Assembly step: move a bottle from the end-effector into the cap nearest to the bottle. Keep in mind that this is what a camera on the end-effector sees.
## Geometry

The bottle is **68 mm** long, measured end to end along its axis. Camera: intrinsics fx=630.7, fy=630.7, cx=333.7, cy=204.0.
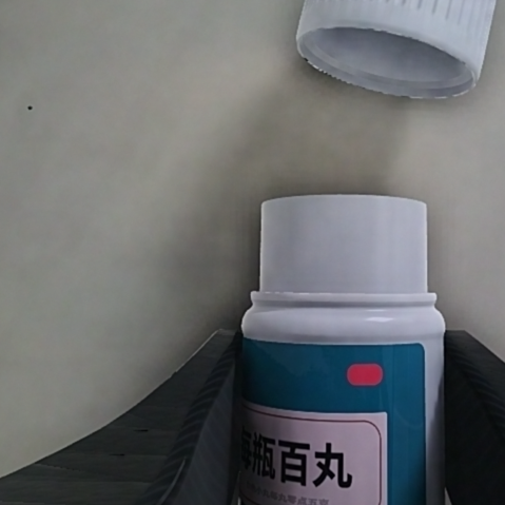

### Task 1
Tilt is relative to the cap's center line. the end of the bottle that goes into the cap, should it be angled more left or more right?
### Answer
right
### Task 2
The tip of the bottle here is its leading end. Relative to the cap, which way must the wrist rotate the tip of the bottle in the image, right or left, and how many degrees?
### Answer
Right, 13 degrees
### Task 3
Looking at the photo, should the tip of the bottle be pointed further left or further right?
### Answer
It should be pointed further right.
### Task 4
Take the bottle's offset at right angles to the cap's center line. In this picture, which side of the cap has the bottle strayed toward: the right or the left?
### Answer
It has strayed toward the left.
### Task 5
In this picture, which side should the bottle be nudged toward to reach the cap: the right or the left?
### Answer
It should be nudged toward the right.
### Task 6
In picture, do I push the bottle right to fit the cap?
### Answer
Yes
